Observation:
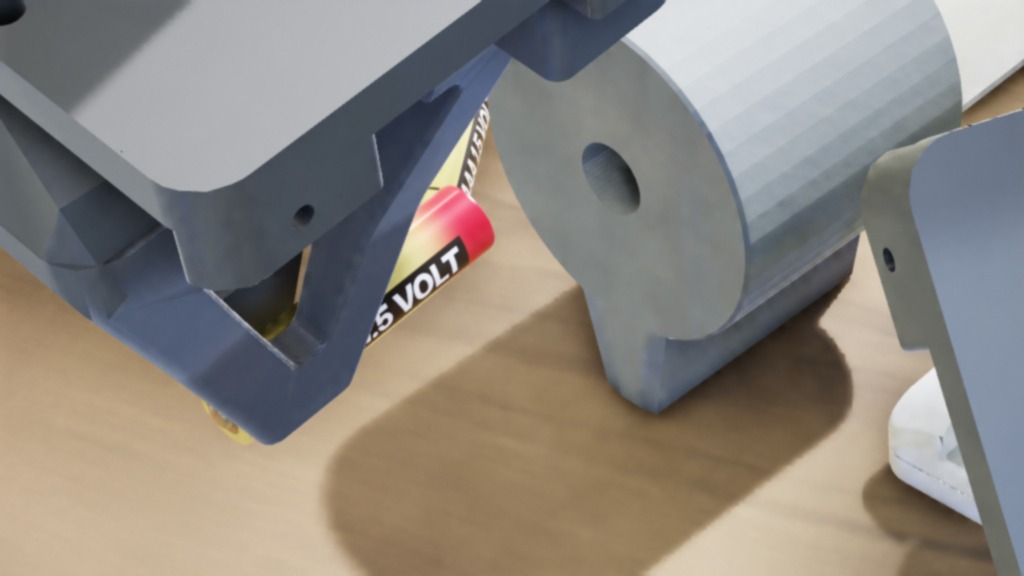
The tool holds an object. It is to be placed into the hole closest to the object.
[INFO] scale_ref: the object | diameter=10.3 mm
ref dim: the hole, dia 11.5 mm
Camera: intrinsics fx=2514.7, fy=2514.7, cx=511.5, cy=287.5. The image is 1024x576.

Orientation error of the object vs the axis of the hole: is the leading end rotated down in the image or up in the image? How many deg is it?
Up, 6°

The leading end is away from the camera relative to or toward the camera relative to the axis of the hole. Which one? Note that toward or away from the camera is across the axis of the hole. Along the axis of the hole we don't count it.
Toward

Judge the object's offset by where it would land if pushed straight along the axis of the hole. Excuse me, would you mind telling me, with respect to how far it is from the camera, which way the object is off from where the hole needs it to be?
Too near the camera

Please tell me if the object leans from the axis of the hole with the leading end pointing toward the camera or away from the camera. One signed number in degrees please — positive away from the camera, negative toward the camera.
-5

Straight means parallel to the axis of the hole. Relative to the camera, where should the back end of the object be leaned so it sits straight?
Toward the camera

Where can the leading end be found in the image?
[469, 215]

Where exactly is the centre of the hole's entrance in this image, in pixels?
[610, 179]

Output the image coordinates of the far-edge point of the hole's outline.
[592, 190]

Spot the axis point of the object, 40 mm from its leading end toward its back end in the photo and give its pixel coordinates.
[241, 397]

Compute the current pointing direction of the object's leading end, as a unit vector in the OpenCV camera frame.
[0.71, -0.59, 0.39]

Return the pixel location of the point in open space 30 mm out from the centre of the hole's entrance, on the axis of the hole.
[449, 283]

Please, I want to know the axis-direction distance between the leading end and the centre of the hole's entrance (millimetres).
24.8 mm

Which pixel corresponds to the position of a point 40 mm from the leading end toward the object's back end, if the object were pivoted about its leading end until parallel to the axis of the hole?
[231, 365]

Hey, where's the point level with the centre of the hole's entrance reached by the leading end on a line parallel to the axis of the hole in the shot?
[604, 130]
